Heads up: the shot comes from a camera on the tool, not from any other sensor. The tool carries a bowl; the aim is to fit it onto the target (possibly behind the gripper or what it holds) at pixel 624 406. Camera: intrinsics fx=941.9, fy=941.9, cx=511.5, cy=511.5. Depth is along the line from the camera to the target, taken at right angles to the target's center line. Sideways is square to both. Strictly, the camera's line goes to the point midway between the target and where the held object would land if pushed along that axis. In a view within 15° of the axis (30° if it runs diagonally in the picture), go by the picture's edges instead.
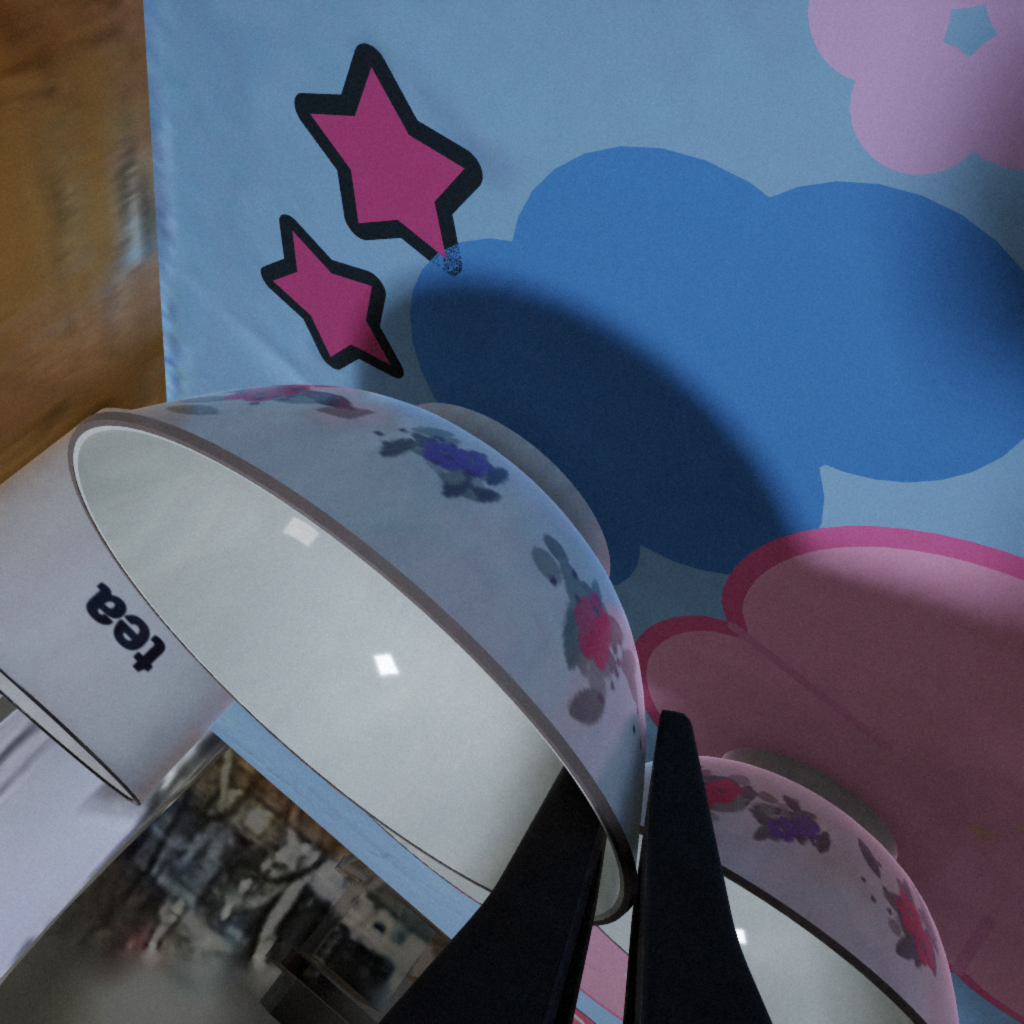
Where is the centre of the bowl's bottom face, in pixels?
x=496, y=510
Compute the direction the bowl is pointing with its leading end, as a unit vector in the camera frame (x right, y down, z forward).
[0.57, -0.65, 0.49]
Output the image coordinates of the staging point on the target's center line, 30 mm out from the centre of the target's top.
x=512, y=536
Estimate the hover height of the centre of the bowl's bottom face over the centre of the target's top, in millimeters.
24.6
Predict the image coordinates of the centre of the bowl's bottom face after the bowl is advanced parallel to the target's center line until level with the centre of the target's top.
x=584, y=410
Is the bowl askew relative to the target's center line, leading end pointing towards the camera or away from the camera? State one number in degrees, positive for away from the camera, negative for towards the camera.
+0.7
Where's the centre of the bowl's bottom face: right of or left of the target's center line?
left
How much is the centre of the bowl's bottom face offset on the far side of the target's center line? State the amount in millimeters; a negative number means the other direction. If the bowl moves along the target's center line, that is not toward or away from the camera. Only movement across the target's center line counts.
+7.4
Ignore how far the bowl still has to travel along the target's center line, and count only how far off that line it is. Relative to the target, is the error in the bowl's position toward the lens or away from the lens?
Away from the lens
